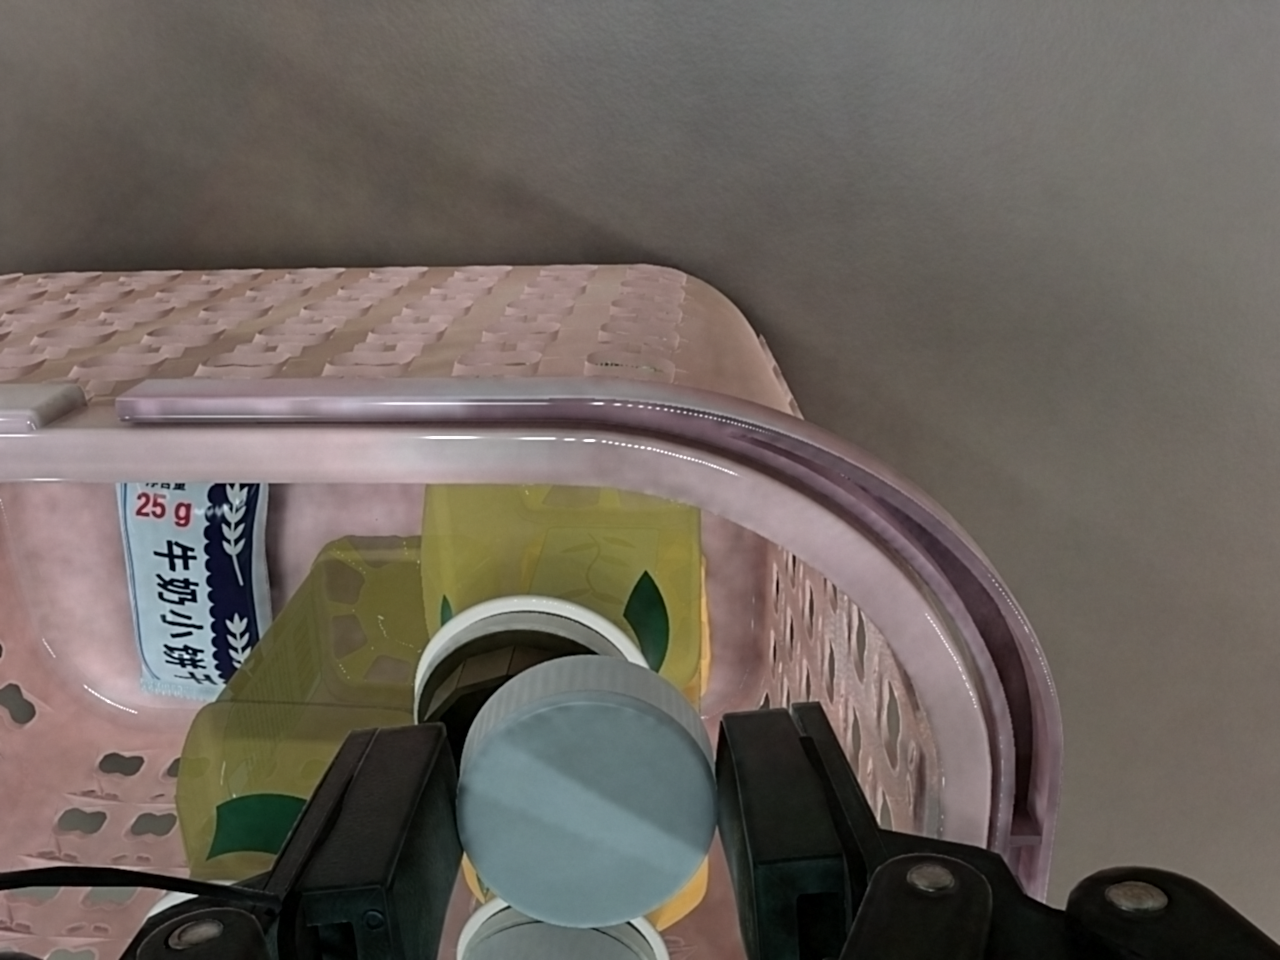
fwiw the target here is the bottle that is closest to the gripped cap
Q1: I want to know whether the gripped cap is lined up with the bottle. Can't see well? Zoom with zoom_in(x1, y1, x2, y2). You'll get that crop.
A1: zoom_in(290, 380, 870, 960)
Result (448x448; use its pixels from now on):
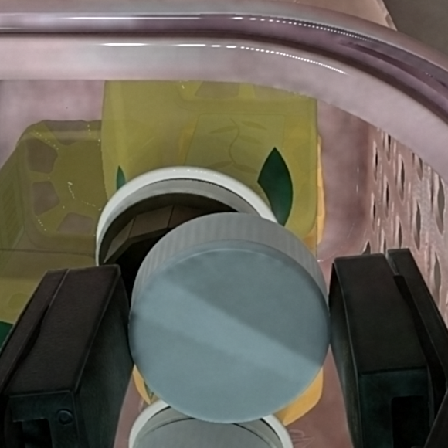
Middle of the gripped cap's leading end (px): x=230, y=302
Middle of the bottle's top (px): x=178, y=295
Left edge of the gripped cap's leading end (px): x=133, y=286
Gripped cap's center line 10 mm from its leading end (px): x=230, y=328
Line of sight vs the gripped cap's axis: 29°
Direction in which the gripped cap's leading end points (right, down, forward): [-0.04, -0.23, 0.97]
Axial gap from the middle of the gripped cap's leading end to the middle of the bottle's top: 4.2 mm
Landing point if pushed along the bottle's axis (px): x=232, y=289
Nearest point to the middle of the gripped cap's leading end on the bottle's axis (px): x=175, y=308
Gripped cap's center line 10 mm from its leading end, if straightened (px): x=224, y=337
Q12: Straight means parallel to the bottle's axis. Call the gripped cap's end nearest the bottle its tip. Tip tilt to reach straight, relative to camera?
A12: 11° toward the camera.
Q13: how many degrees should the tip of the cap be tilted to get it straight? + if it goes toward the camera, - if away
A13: +11°
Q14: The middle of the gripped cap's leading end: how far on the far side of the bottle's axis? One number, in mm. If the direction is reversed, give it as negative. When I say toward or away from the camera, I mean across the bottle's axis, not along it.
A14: -4.2
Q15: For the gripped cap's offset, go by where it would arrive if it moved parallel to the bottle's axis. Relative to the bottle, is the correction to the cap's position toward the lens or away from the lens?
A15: Away from the lens
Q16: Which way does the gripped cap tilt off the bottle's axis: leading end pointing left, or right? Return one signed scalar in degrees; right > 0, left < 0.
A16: -4
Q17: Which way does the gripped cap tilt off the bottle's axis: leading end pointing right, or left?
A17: Left
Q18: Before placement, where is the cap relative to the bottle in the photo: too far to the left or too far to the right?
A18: It's too far to the right.
